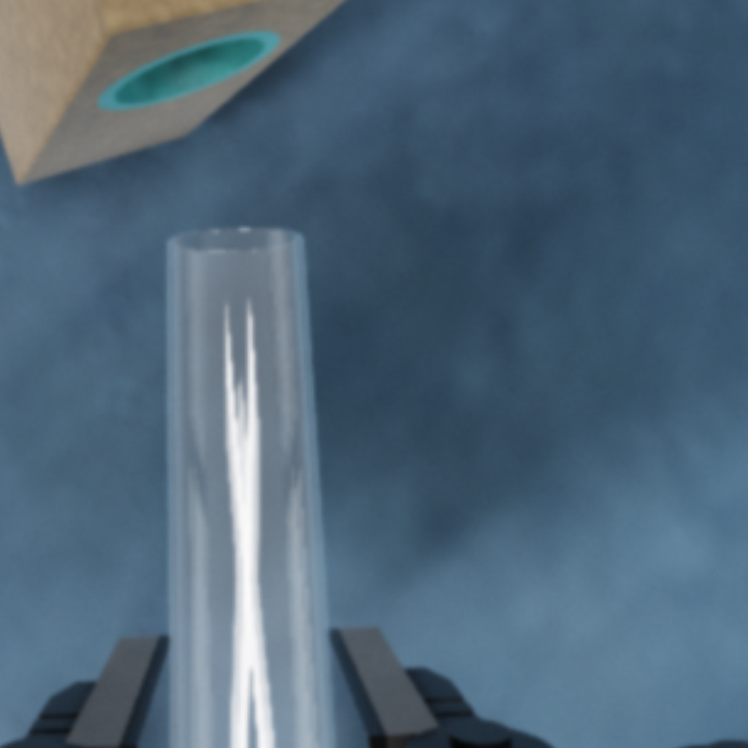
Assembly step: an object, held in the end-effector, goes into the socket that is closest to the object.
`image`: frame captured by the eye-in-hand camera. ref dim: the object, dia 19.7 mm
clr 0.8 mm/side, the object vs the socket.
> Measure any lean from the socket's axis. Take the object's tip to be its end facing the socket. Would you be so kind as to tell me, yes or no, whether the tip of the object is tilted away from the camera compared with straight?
Yes
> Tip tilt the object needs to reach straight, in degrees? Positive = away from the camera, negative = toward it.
-9.8°
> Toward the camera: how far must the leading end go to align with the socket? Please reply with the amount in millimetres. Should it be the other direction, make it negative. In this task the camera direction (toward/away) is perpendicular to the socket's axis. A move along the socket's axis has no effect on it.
13.3
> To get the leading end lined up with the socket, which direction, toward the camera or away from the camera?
Toward
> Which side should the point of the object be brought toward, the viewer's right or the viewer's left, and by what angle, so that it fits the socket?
The viewer's left, 18.1°
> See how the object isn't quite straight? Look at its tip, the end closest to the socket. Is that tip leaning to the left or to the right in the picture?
Right
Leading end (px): [235, 239]
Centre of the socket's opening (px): [190, 72]
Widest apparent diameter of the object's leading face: 137 px
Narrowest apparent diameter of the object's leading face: 24 px
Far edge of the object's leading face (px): [236, 250]
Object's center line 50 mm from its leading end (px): [249, 645]
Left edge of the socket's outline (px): [114, 100]
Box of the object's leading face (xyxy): [166, 226, 303, 250]
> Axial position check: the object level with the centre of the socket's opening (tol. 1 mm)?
No
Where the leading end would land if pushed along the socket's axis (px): [182, 96]
